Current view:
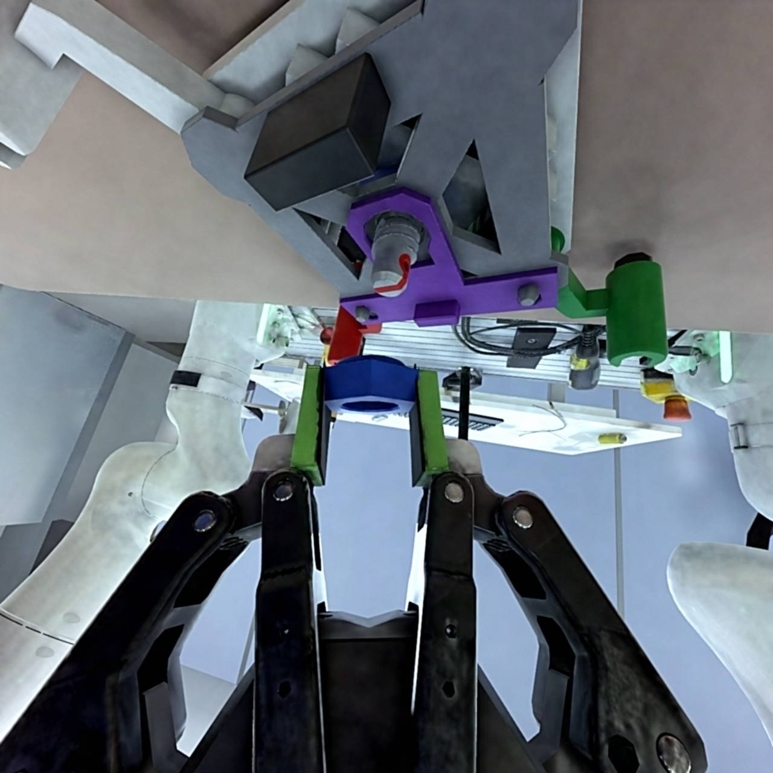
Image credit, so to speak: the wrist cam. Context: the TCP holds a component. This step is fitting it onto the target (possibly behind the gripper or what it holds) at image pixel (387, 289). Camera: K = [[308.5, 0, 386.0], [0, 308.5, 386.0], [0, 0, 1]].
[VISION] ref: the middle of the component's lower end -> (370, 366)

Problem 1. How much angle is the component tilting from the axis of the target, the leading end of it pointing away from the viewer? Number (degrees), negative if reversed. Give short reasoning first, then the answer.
Leading end at (370, 366)
10 mm back along its center line: (370, 391)
If it were straight, that would be at (365, 390)
The difference has a component of 0.0 px toward the viewer
At about 0.63 px/mm, that's 0.0 / 0.63 = 0.0 mm
Its back end leans asin(0.0 / 10) = 0° that way
Answer: 0
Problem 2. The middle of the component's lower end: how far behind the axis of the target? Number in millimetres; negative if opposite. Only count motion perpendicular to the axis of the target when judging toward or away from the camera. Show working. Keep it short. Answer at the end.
Leading end at (370, 366), target at (387, 289)
Gap along the axis ≈ 36.4 mm
Pushed straight on, it lands at (387, 284)
Its miss has a component of 4.6 px toward the viewer
Scale that way ≈ 1.35 px/mm
Offset = 4.6 / 1.35 = 3.4 mm
Answer: -3.4
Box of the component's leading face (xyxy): [334, 353, 407, 376]
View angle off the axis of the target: 58°
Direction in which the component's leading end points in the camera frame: [0.00, -0.97, 0.25]
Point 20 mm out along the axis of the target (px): (378, 331)
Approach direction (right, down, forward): [0.17, -0.95, 0.26]
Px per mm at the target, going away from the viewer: 1.3
